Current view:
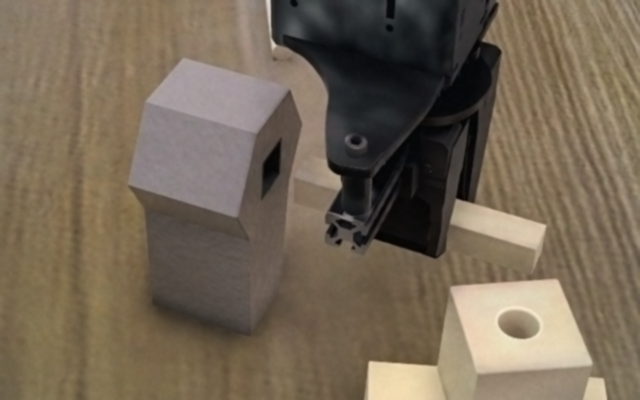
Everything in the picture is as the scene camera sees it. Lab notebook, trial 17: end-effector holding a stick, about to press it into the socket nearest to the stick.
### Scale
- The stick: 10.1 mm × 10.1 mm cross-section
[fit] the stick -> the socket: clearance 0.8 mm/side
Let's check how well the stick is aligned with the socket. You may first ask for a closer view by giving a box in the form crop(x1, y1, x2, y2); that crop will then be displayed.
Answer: crop(240, 90, 360, 210)
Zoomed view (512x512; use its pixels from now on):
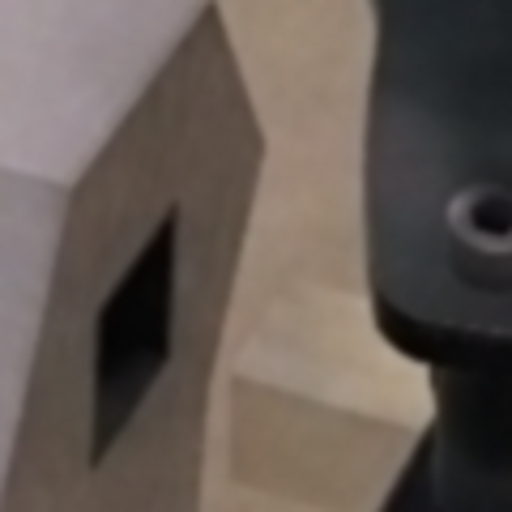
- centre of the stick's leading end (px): [257, 378]
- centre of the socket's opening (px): [134, 335]
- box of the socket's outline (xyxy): [96, 214, 172, 455]
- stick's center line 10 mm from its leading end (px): [399, 421]
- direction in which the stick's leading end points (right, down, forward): [-0.92, -0.28, 0.27]
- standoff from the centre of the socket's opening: 0.80 cm
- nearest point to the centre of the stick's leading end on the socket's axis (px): [247, 368]
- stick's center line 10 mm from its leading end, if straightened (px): [400, 420]
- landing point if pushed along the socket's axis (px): [145, 345]

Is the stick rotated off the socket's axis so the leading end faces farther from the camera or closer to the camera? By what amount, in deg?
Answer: farther, 1 deg

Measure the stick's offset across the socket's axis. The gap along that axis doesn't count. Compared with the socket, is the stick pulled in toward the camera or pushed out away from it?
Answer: Pushed out

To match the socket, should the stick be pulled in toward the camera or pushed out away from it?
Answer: Pulled in
